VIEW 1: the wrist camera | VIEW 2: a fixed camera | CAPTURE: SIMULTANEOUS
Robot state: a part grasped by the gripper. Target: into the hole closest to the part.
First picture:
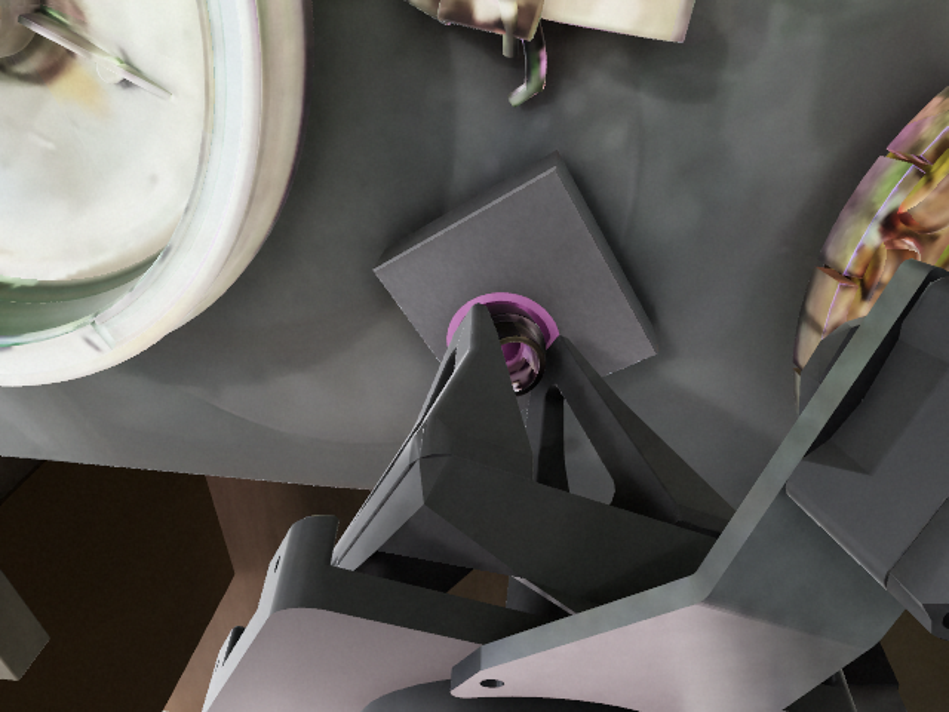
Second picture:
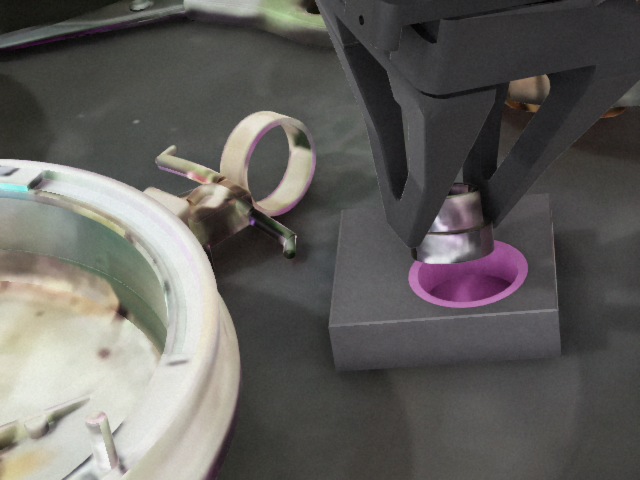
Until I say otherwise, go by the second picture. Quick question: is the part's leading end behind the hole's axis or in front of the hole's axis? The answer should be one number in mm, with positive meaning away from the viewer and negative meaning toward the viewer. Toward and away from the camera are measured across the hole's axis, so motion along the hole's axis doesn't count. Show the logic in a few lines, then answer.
The second picture: leading end at [452, 252], hole at [467, 272]
The first picture: leading end at [498, 342], hole at [503, 343]
Let g be the gap along the axis, d the offset away from the second picture's camera, and s the offset to the right in the second picture
s ≈ -3.7 mm
In the second picture it looks 6.1 mm out along the axis: 0.82 g + 0.57 d = 6.1
In the first picture it looks -0.2 mm out along the axis: 0.51 g - 0.58 d + 0.63 s = -0.2
Solving: g = 6.2 mm, d = 1.8 mm
Answer: 1.8
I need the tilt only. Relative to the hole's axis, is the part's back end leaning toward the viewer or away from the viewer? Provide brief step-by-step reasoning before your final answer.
Leading end at [452, 252]
10 mm back along its center line: [449, 219]
If it were straight, that would be at [449, 224]
The difference has a component of 6.1 px away from the viewer
At about 1.89 px/mm, that's 6.1 / 1.89 = 3.2 mm
Its back end leans asin(3.2 / 10) = 19° that way, so its leading end points toward the viewer
Answer: away
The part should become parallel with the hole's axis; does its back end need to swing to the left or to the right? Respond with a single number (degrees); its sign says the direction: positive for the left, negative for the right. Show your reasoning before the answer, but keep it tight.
Leading end at [452, 252]
10 mm back along its center line: [449, 219]
If it were straight, that would be at [449, 224]
The difference has a component of 1.0 px to the right
At about 3.45 px/mm, that's 1.0 / 3.45 = 0.3 mm
Its back end leans asin(0.3 / 10) = 2° that way, so its leading end points to the left
Answer: 2
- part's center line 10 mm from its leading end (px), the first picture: [506, 355]
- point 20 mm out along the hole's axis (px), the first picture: [497, 379]
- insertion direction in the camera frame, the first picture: [0.12, -0.52, 0.84]
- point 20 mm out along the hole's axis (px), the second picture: [461, 215]
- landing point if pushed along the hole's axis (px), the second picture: [454, 270]
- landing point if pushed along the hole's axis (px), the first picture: [500, 332]
